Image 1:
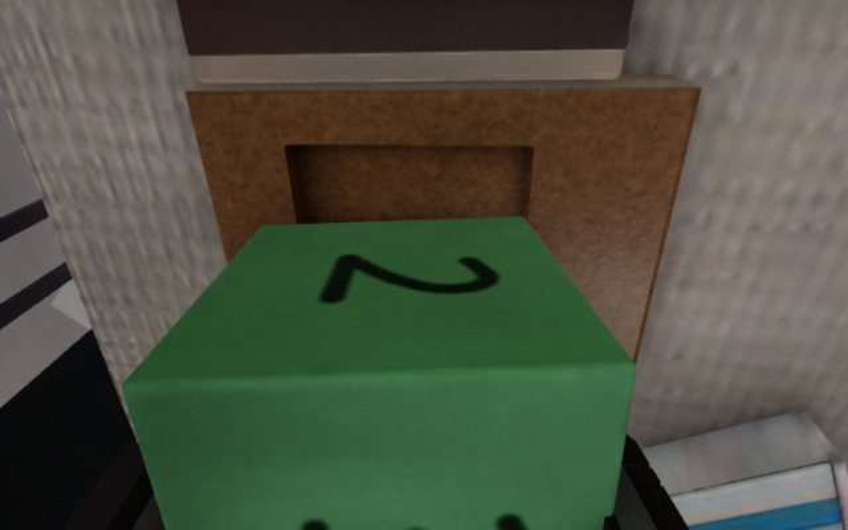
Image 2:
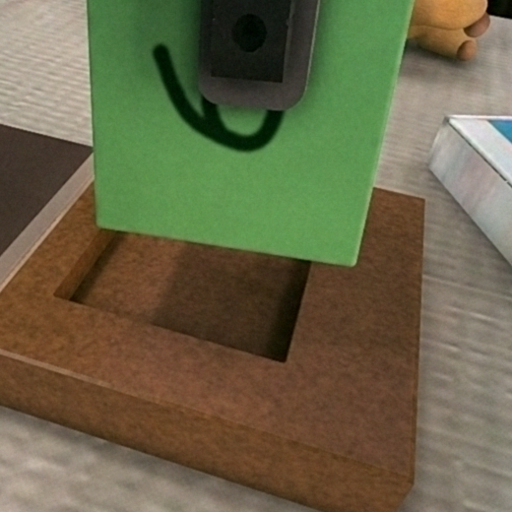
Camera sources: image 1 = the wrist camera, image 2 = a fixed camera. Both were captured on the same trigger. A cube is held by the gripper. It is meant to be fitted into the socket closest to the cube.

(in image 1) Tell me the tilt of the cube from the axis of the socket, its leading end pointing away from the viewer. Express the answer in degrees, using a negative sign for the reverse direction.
8
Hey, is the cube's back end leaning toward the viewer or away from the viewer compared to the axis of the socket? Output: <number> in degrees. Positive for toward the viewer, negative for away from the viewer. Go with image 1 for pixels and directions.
8
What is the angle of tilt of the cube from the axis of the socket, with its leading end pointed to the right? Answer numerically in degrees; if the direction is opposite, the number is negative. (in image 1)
-6
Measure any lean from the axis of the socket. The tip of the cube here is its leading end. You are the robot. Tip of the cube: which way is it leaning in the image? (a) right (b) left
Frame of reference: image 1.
b
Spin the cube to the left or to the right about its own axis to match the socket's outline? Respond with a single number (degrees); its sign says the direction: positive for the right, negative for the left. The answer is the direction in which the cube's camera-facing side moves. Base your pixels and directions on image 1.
0
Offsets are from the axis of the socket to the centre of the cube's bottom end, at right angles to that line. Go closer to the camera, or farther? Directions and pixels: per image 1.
Closer.
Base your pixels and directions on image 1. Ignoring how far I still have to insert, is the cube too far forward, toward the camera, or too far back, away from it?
It's too far back.
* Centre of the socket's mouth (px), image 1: [410, 255]
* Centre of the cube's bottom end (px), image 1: [399, 333]
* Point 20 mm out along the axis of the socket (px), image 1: [402, 289]
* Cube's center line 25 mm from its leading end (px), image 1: [398, 389]
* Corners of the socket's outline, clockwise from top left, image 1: [284, 144], [534, 145], [516, 349], [315, 340]
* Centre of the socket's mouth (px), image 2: [198, 259]
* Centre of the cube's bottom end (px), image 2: [244, 197]
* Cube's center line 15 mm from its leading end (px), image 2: [249, 146]
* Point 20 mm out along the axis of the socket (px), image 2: [207, 205]
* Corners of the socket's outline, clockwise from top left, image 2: [134, 182], [320, 229], [285, 364], [51, 295]
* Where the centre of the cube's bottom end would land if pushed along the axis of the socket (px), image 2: [230, 268]
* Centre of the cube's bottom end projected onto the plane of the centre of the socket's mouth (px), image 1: [410, 284]
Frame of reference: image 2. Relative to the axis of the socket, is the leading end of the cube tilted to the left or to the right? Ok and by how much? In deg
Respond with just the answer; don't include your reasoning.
5° right
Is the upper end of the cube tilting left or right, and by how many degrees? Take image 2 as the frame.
Left, 5 degrees
